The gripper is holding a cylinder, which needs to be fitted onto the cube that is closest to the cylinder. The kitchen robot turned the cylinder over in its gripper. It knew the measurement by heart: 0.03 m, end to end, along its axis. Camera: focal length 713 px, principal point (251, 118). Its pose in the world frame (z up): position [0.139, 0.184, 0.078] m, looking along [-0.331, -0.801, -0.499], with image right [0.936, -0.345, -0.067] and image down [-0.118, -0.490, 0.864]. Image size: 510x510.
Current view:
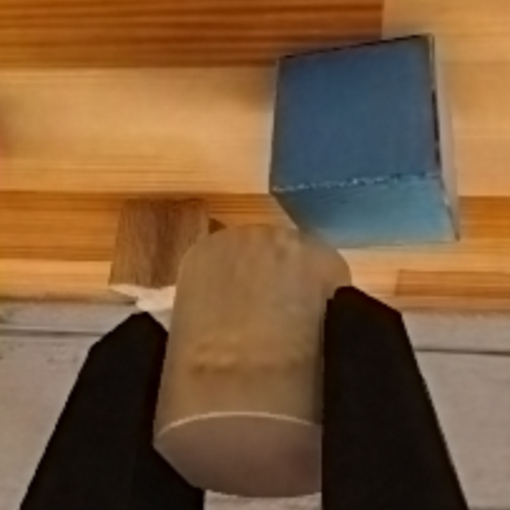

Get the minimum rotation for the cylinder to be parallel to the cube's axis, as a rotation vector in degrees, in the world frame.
[16, -6, 0]
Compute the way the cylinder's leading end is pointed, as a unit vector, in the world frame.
[-0.10, -0.27, -0.96]
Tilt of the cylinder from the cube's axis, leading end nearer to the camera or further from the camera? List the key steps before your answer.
If it were straight, the cylinder would be seen about 72° from end-on
It's seen about 56° from end-on
Its tail end leans 72 - 56 = 16° nearer to the camera, so its leading end points further from the camera
Answer: further
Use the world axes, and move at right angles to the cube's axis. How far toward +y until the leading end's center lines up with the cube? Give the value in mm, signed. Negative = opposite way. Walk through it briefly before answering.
Move to the right ≈ 18.0 mm, along [0.96, -0.27, 0.00]
Move further from the camera ≈ 2.9 mm, along [-0.27, -0.96, 0.00]
y: 18.0 × -0.27 + 2.9 × -0.96 = -7.6 mm
Answer: -7.6
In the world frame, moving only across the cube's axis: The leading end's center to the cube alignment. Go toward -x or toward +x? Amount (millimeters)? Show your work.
Move to the right ≈ 18.0 mm, along [0.96, -0.27, 0.00]
Move further from the camera ≈ 2.9 mm, along [-0.27, -0.96, 0.00]
x: 18.0 × 0.96 + 2.9 × -0.27 = 16.5 mm
Answer: +x, 16.5 mm
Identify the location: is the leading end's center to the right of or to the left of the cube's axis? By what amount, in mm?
left, 18.0 mm
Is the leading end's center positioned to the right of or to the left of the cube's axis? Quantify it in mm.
left, 18.0 mm
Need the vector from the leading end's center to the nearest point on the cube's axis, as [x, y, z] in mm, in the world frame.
[16.5, -7.7, 0.0]
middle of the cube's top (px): (369, 219)
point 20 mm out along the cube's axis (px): (371, 332)
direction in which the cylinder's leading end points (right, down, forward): [0.06, -0.68, 0.73]
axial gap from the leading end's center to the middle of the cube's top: 12.2 mm
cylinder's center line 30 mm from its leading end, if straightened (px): (253, 472)
